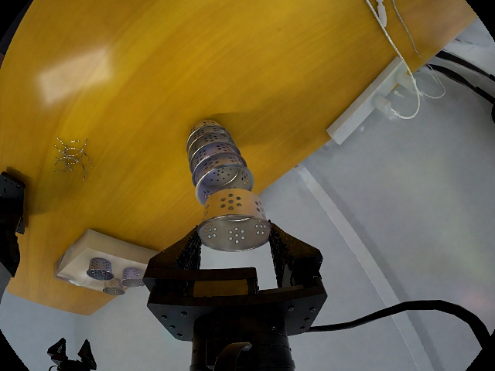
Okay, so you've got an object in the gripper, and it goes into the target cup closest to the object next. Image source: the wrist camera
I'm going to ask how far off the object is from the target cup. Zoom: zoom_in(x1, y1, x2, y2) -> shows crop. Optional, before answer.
zoom_in(160, 120, 280, 240)
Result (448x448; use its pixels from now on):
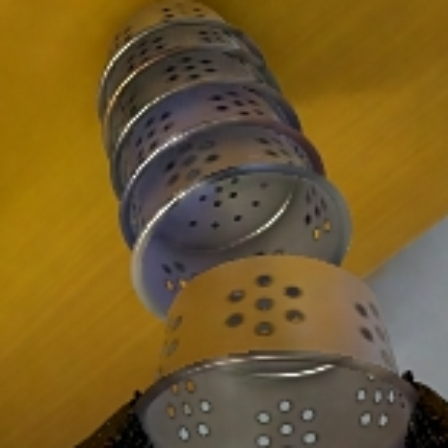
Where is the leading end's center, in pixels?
x=274, y=320
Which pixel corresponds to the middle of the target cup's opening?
x=245, y=257
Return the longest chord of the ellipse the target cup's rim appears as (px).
209
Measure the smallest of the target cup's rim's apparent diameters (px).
143
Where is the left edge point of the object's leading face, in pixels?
x=174, y=335
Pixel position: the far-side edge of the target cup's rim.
x=269, y=316
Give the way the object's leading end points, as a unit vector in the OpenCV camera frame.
[-0.07, -0.74, 0.67]
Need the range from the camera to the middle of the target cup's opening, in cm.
23.8 cm
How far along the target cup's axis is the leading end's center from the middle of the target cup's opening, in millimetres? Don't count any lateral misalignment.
36.2 mm
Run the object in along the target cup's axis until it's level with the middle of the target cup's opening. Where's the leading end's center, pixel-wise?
x=241, y=234
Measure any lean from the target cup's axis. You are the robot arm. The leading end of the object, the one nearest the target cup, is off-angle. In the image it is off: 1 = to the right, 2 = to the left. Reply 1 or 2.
1
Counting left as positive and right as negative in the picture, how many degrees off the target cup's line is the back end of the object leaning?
16°
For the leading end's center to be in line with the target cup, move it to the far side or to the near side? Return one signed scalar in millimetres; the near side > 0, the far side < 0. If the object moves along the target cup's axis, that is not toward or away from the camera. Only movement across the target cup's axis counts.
-10.3
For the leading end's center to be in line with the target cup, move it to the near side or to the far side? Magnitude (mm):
10.3 mm to the far side
